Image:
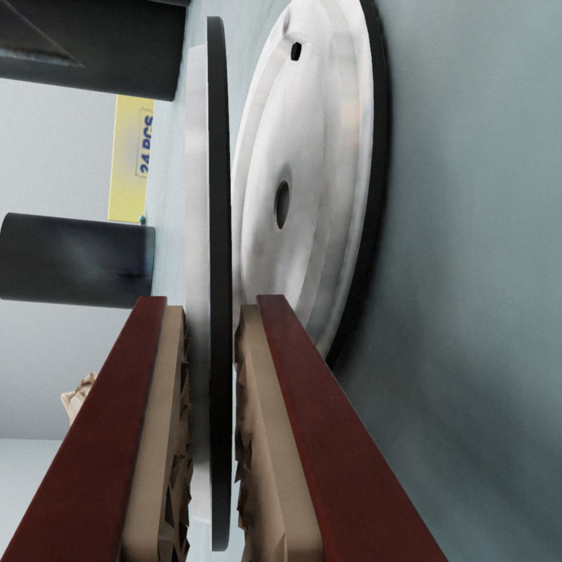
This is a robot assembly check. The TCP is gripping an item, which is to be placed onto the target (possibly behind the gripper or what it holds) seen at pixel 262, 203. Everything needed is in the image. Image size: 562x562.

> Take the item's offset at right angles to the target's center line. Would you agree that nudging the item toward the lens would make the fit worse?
Yes
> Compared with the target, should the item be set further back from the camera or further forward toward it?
Further back
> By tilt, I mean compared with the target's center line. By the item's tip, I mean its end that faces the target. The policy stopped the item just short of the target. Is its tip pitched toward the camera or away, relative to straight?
Its tip is pitched toward the camera.
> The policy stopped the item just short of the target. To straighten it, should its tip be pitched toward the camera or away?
Its tip should be pitched away from the camera.
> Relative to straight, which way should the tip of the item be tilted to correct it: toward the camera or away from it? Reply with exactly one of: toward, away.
away
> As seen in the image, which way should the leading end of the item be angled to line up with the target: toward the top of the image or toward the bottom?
bottom
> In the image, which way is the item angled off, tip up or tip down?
Tip up
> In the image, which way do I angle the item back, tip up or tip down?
Tip down
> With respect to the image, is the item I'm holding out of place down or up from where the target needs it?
down
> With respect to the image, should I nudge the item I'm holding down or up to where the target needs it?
up
